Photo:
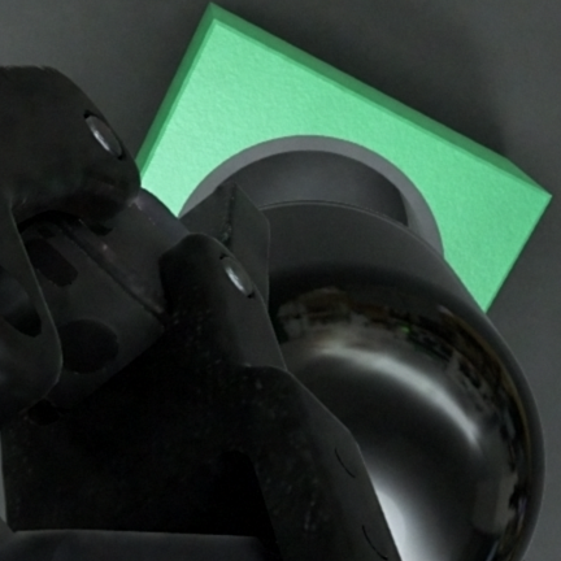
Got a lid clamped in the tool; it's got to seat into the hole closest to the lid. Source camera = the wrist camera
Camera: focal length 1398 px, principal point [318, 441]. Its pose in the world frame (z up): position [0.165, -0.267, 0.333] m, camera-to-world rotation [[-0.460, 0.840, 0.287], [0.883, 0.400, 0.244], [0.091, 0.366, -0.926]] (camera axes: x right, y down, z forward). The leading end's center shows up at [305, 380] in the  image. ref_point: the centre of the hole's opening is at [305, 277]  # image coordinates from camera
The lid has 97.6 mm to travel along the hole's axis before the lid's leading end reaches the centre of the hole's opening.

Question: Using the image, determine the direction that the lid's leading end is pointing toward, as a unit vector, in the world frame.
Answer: [0.00, -0.01, -1.00]
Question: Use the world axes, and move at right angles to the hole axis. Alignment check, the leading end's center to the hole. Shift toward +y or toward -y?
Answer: +y
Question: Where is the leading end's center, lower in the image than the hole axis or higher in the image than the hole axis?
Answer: Higher
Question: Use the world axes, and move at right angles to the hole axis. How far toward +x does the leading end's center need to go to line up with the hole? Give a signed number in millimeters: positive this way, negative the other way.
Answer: 5.7
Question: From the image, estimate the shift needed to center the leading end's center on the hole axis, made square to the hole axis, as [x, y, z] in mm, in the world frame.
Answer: [5.7, 12.0, 0.0]
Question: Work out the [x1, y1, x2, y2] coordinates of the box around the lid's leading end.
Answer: [121, 199, 485, 545]
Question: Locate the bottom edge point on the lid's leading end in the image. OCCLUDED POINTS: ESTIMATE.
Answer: [306, 546]
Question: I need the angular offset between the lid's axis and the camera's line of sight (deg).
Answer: 20
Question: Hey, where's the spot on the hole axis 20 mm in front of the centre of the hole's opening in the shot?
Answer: [314, 302]
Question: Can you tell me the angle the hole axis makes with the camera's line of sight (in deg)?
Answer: 16
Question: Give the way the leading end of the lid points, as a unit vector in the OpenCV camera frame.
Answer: [-0.10, -0.37, 0.93]
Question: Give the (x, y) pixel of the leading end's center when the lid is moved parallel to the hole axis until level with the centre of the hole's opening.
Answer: [267, 228]
